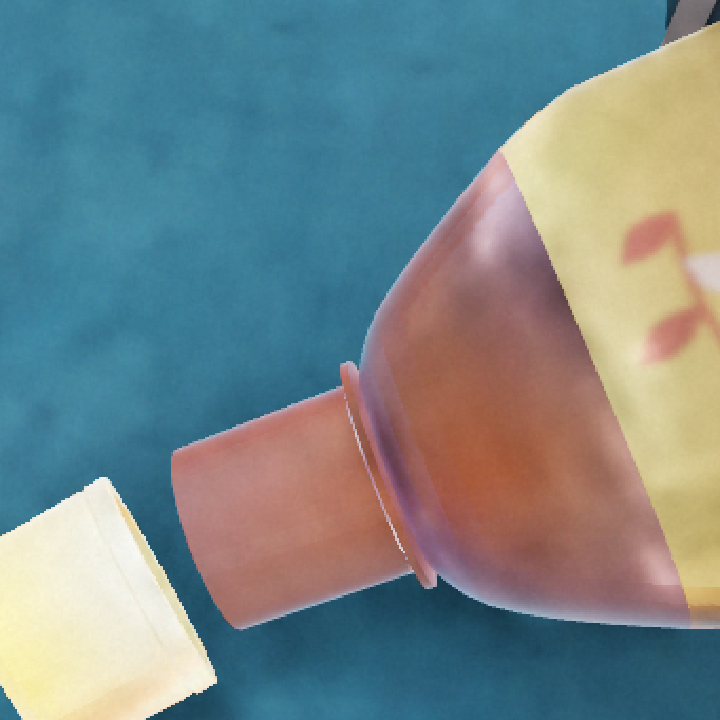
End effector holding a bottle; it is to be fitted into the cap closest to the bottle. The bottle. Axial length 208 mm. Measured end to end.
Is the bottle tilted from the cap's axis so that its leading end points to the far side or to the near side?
Far side

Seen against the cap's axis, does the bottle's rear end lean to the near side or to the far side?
Near side

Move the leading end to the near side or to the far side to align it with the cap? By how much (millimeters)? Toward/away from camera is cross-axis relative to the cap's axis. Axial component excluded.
Can't tell exactly from this view: somewhere between 5.0 mm to the near side and 20.0 mm to the far side. A closer look or another angle would help.

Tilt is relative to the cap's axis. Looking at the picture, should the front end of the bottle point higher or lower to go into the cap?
lower

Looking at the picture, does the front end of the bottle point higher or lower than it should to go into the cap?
higher

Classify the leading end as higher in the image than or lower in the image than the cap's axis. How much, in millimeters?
1.5 mm higher

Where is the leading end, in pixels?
(209, 539)

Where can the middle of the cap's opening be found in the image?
(161, 578)

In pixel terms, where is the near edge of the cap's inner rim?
(156, 581)

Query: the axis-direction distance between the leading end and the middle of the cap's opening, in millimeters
8.1

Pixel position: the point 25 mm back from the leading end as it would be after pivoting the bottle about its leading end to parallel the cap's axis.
(381, 444)

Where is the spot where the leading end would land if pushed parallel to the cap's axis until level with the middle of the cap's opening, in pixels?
(154, 569)

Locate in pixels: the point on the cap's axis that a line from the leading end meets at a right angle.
(214, 549)
